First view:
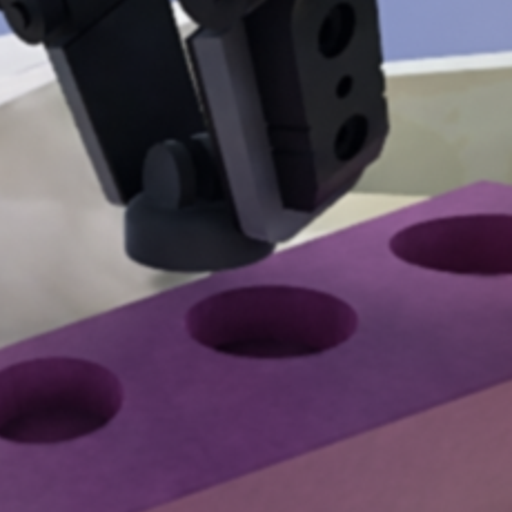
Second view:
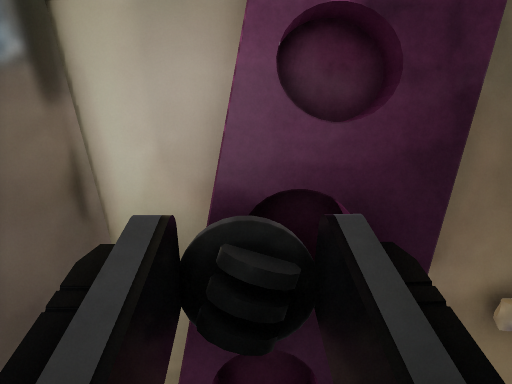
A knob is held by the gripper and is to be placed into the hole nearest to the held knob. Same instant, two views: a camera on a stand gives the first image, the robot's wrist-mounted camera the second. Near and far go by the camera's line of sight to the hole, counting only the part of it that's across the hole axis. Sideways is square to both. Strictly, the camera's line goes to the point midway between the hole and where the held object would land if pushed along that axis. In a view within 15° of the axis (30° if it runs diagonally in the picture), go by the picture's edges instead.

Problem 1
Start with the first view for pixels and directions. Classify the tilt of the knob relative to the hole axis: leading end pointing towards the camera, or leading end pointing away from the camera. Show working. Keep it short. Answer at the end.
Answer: Leading end at [196, 248]
20 mm back along its center line: [202, 140]
If it were straight, that would be at [193, 143]
The difference has a component of 1.7 px away from the camera
At about 1.58 px/mm, that's 1.7 / 1.58 = 1.1 mm
Its tail end leans asin(1.1 / 20) = 3° that way, so its leading end points towards the camera
Final answer: Towards
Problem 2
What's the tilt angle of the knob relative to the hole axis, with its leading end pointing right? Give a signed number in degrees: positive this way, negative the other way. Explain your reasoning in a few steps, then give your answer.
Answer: Leading end at [196, 248]
20 mm back along its center line: [202, 140]
If it were straight, that would be at [193, 143]
The difference has a component of 8.5 px right
At about 6.25 px/mm, that's 8.5 / 6.25 = 1.4 mm
Its tail end leans asin(1.4 / 20) = 4° that way, so its leading end points left
Final answer: -4
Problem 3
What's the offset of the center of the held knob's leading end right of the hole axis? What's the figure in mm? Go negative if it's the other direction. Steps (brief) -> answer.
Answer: Leading end at [196, 248], hole at [265, 319]
Gap along the axis ≈ 12.6 mm
Pushed straight in, it lands at [198, 306]
Its miss has a component of 67.2 px left
Scale that way ≈ 5.76 px/mm
Offset = 67.2 / 5.76 = 11.7 mm
Final answer: -11.7
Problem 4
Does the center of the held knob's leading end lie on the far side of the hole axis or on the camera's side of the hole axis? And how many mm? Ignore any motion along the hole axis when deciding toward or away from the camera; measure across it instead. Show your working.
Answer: The first view: leading end at [196, 248], hole at [265, 319]
The second view: leading end at [247, 272], hole at [299, 241]
Let g be the gap along the axis, d the offset away from the first view's camera, and s the offset to the right in the first view
s ≈ -11.7 mm
In the first view it looks 14.3 mm out along the axis: 0.88 g + 0.47 d + 0.02 s = 14.3
In the second view it looks 1.3 mm out along the axis: 0.33 g - 0.89 d - 0.31 s = 1.3
Solving: g = 12.6 mm, d = 7.3 mm
Final answer: Far side, 7.3 mm
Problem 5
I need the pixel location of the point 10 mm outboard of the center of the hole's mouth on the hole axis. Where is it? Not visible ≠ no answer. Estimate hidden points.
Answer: [266, 269]
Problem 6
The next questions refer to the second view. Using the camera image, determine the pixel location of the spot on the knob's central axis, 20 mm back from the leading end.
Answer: [248, 309]
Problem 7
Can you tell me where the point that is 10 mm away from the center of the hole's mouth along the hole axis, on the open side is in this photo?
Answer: [306, 255]
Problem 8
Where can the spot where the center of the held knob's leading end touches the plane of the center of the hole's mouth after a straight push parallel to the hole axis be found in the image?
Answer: [247, 253]
